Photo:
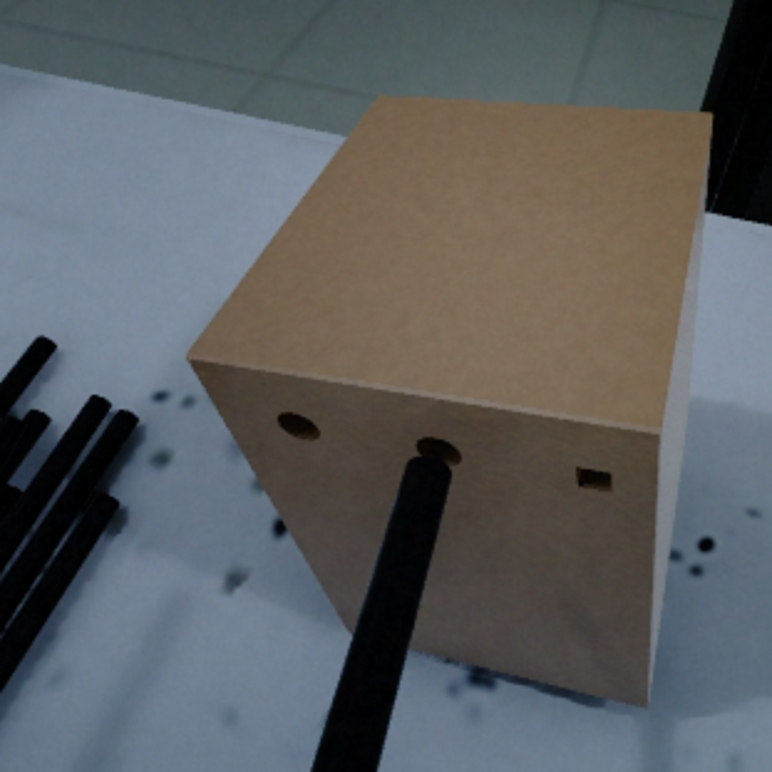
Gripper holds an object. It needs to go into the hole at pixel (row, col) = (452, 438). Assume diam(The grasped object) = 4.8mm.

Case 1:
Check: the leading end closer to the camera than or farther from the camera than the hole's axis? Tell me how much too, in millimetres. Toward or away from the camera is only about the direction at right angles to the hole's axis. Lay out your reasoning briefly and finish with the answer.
Leading end at (428, 471), hole at (438, 452)
Gap along the axis ≈ 6.3 mm
Pushed straight in, it lands at (448, 420)
Its miss has a component of 32.8 px closer to the camera
Scale that way ≈ 4.77 px/mm
Offset = 32.8 / 4.77 = 6.9 mm
Final answer: closer, 6.9 mm
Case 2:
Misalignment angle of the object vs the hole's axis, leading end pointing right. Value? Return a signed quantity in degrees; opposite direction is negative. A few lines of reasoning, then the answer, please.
Leading end at (428, 471)
20 mm back along its center line: (371, 673)
If it were straight, that would be at (347, 675)
The difference has a component of 21.7 px right
At about 12.19 px/mm, that's 21.7 / 12.19 = 1.8 mm
Its tail end leans asin(1.8 / 20) = 5° that way, so its leading end points left
Final answer: -5
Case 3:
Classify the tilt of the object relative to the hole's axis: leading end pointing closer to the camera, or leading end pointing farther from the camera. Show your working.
If it were straight, the object would be seen about 62° from end-on
It's seen about 55° from end-on
Its tail end leans 62 - 55 = 7° closer to the camera, so its leading end points farther from the camera
Final answer: farther
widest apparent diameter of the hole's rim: 48 px
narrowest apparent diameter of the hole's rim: 24 px
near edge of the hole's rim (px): (443, 440)
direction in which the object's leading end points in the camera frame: [0.15, -0.63, 0.77]
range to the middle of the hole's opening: 9.0 cm
